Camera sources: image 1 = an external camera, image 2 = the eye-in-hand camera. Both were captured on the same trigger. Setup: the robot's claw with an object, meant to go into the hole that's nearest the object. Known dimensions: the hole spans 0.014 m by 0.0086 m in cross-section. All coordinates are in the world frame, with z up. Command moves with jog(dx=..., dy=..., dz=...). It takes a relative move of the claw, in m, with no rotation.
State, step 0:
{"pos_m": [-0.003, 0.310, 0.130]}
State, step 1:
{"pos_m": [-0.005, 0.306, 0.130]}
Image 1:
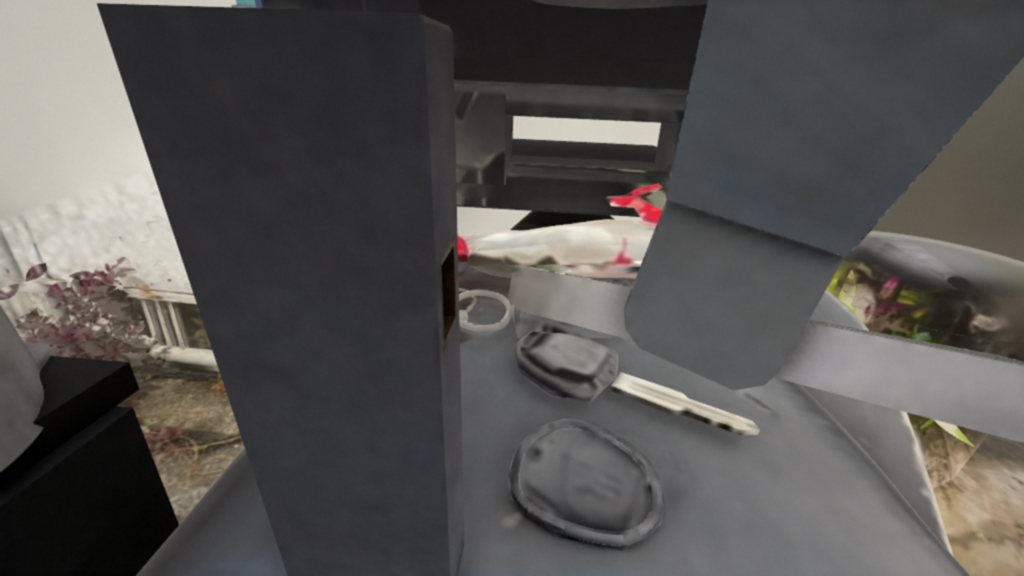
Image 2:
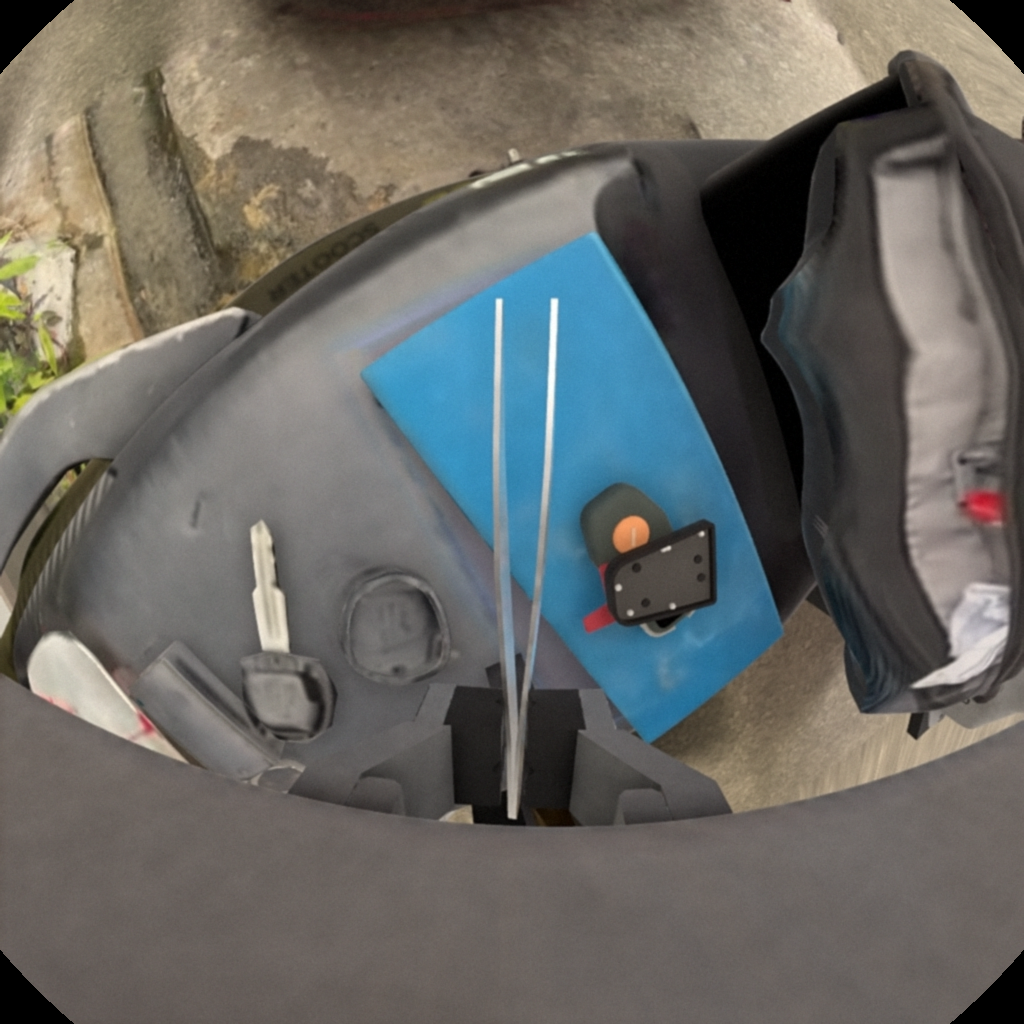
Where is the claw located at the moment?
[-0.005, 0.306, 0.130]
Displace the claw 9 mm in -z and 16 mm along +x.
jog(dx=0.016, dy=0.000, dz=-0.009)
